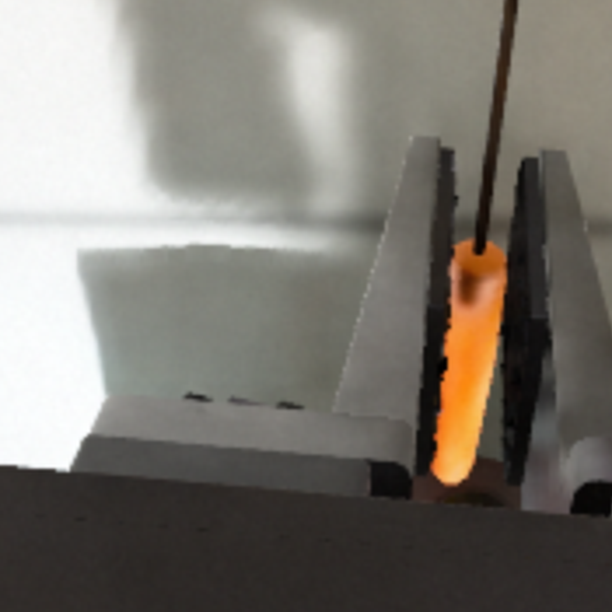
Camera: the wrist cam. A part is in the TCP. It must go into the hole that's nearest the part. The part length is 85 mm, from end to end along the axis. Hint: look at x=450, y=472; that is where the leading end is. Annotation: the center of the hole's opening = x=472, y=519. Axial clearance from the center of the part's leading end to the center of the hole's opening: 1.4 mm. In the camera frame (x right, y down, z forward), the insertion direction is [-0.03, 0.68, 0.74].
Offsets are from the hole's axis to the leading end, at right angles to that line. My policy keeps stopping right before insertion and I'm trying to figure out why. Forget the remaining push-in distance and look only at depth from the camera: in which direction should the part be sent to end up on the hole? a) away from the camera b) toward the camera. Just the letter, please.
b
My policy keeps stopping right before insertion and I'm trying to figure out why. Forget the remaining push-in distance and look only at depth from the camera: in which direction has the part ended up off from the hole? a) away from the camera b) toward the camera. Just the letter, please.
a
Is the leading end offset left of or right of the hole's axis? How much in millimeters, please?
4 mm left
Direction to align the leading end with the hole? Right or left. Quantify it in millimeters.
4 mm right
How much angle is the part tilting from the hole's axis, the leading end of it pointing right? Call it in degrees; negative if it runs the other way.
-4
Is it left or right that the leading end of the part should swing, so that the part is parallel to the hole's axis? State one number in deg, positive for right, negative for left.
4
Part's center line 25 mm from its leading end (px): x=464, y=363
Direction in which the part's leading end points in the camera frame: [-0.10, 0.68, 0.72]
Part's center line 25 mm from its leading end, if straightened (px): x=452, y=364
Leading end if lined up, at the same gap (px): x=472, y=513
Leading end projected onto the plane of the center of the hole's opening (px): x=450, y=478
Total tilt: 4 deg
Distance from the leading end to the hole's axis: 9 mm
